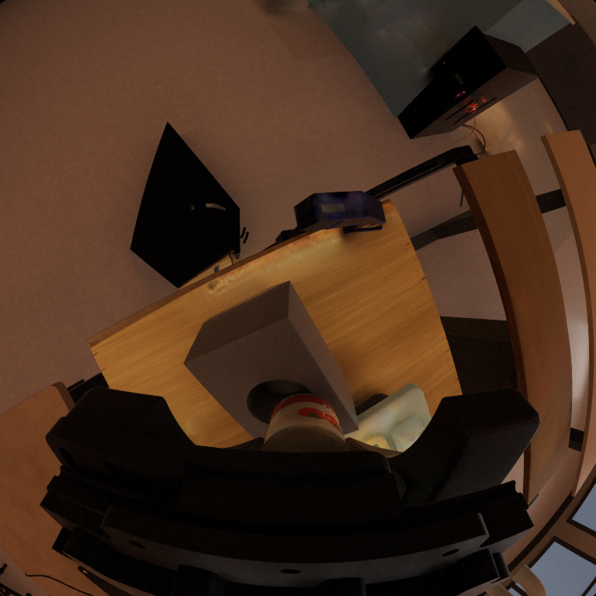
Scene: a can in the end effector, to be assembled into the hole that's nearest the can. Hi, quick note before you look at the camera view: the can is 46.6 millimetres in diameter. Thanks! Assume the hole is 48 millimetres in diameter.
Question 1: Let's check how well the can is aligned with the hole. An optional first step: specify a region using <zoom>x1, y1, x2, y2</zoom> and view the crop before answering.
<zoom>190, 360, 400, 570</zoom>
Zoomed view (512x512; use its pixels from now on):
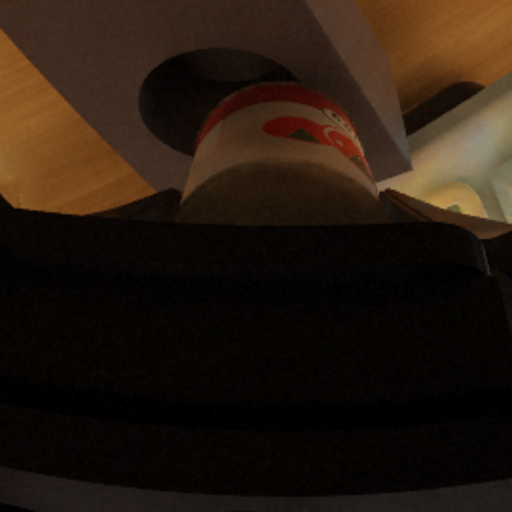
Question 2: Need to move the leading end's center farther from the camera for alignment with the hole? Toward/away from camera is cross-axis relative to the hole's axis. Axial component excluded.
No
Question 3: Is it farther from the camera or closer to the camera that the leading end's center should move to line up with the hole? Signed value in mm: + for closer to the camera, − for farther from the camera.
5.8
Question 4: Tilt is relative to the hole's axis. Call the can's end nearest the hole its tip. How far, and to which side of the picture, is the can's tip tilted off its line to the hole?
2° to the right
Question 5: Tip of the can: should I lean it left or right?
Left.
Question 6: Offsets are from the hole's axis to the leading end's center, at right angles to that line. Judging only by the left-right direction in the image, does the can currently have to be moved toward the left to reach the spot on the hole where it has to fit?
Yes
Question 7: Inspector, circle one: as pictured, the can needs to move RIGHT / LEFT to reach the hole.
Left
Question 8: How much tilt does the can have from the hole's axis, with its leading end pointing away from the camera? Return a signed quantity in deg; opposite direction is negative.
30
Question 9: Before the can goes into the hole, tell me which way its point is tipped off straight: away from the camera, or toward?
Away
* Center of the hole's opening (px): (222, 109)
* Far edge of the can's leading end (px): (275, 234)
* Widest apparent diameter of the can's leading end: 171 px
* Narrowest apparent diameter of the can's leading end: 153 px
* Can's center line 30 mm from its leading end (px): (279, 207)
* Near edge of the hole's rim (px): (221, 47)
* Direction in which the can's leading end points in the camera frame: [0.01, 0.06, 1.00]
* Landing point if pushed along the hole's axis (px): (277, 123)
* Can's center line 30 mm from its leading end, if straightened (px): (281, 253)
